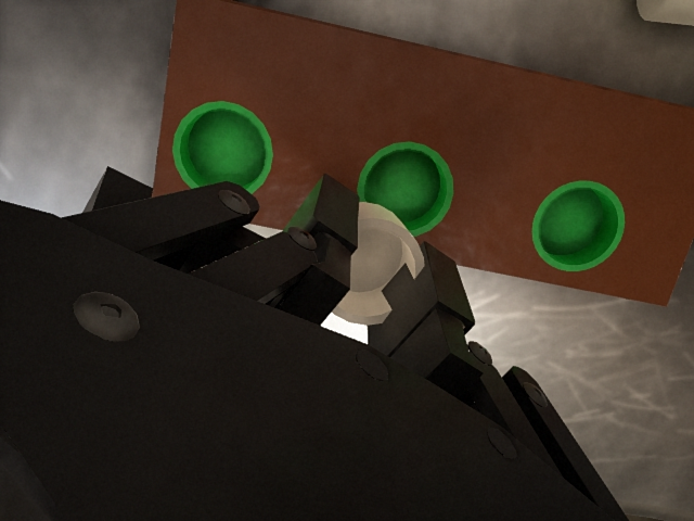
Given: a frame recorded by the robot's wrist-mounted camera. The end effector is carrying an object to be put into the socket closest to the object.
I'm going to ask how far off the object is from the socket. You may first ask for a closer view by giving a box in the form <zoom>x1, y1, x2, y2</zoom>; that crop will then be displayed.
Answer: <zoom>170, 70, 470, 370</zoom>
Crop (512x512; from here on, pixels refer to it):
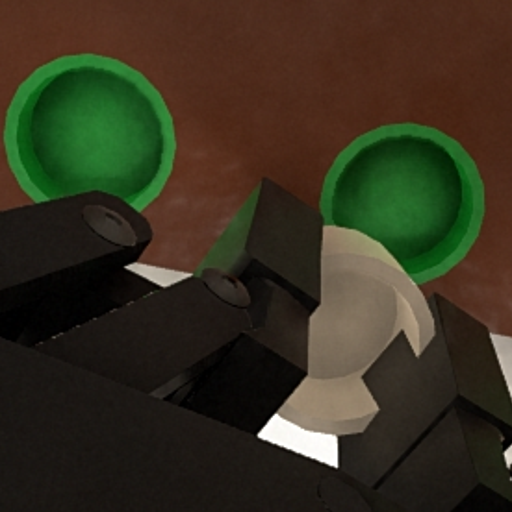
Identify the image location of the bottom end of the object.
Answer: (324, 307)
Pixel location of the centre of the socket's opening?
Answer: (402, 206)
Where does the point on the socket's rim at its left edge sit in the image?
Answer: (331, 207)
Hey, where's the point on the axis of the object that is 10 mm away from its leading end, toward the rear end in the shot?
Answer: (335, 334)
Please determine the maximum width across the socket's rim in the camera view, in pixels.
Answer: 142 px
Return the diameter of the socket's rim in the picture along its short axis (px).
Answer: 136 px
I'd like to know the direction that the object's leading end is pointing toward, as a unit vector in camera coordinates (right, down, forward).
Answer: [-0.10, -0.29, 0.95]
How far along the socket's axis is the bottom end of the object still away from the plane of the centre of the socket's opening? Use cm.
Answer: Can't tell exactly from nearly end-on: roughly 1.90 to 3.40 cm. A side view would settle it.
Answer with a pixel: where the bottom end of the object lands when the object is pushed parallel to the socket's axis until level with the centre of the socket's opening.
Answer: (313, 247)
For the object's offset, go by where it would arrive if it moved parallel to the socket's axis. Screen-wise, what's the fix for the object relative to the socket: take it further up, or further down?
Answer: Take it further up on the screen.
